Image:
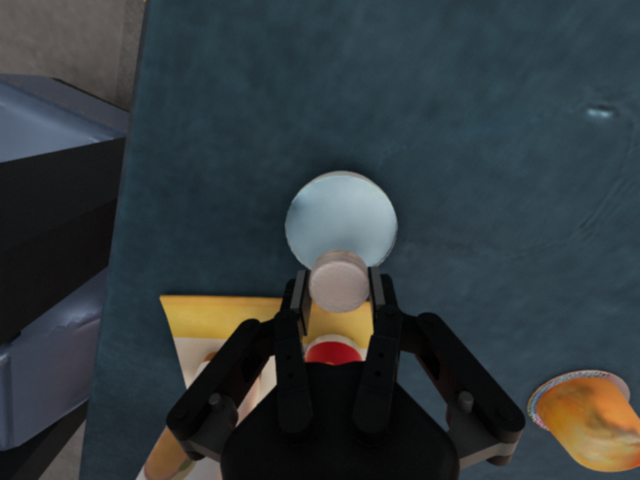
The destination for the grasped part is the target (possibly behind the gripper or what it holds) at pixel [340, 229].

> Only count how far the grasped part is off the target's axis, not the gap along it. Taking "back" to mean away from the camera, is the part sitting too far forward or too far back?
too far back
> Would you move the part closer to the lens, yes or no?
Yes
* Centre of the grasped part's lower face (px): [339, 275]
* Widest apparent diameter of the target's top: 109 px
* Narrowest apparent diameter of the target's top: 100 px
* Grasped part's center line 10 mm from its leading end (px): [339, 283]
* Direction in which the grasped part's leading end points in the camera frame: [0.08, -0.42, 0.91]
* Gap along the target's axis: 24 mm
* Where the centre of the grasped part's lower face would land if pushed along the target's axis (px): [339, 257]
